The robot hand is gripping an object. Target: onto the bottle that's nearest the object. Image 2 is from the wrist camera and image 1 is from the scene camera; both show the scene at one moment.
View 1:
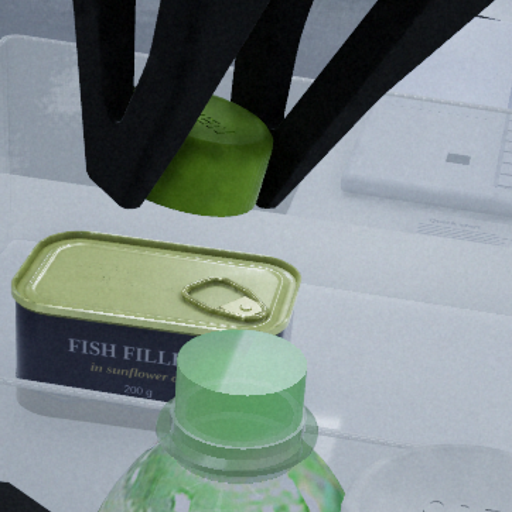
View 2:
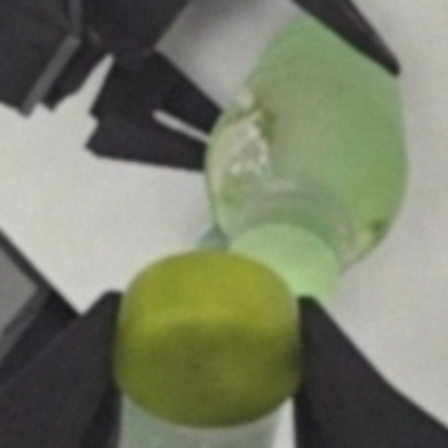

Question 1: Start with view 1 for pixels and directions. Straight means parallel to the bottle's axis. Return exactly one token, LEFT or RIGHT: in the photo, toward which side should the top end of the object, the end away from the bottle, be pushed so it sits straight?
LEFT

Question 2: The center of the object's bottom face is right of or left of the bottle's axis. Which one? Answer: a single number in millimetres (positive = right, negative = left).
-14

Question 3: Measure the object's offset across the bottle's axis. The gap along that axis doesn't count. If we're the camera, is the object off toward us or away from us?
away from us

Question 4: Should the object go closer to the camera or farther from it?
Closer

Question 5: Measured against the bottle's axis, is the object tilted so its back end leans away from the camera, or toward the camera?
Away

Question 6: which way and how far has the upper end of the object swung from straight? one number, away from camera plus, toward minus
+1.7°

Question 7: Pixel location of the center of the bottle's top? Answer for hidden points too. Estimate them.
(242, 360)

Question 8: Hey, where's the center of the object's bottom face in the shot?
(179, 179)

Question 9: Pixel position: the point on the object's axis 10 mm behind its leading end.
(194, 132)

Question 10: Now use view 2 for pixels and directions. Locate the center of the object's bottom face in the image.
(209, 318)

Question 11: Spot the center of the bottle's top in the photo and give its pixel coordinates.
(281, 273)

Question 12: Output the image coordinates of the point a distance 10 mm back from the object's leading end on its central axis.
(207, 361)

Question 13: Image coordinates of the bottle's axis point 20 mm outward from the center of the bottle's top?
(267, 327)

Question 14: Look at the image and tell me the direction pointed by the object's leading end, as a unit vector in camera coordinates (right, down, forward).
[0.02, -0.38, 0.92]

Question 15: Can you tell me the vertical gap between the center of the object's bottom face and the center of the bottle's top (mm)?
36

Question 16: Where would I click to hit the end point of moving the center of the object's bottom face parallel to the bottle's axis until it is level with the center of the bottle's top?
(247, 218)

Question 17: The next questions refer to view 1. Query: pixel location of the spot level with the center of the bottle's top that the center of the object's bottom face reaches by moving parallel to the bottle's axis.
(170, 342)
